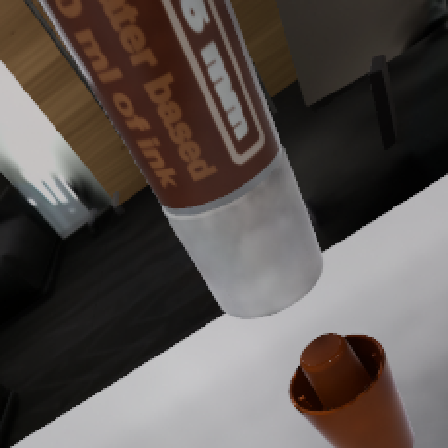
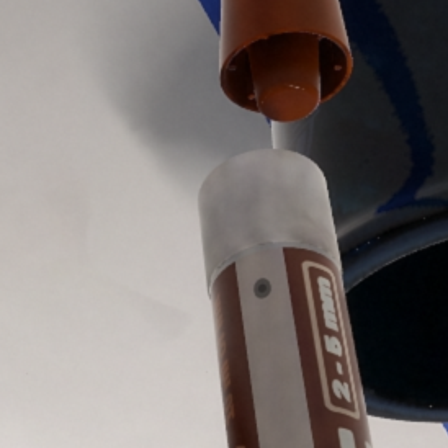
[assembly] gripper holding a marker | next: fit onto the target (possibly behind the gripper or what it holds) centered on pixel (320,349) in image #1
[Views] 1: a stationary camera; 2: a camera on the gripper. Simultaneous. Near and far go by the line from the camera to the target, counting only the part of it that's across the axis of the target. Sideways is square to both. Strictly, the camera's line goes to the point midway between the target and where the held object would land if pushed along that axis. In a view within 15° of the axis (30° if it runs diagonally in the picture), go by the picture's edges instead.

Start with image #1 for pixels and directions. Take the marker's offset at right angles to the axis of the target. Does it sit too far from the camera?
Yes.

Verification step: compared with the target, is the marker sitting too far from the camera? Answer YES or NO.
YES

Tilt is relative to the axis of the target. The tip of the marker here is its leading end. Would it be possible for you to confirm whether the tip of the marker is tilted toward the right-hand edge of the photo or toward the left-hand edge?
It is tilted toward the left-hand edge.

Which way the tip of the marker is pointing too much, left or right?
It points too much to the left.
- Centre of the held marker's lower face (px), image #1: [270, 280]
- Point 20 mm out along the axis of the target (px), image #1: [255, 244]
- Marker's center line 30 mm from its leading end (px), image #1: [158, 43]
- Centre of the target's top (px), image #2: [289, 105]
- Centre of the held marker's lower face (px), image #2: [261, 193]
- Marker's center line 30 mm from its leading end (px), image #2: [287, 369]
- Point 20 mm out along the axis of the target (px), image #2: [301, 227]
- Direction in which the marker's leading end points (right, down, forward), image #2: [-0.04, -0.84, 0.54]
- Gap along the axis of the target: 12.0 mm
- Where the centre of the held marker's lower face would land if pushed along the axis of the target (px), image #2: [254, 122]
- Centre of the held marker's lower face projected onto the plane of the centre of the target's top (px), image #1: [306, 336]

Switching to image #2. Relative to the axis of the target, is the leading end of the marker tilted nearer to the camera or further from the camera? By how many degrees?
Further, 8°

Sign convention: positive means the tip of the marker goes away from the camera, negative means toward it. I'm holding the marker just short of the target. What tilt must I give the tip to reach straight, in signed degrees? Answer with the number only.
-8
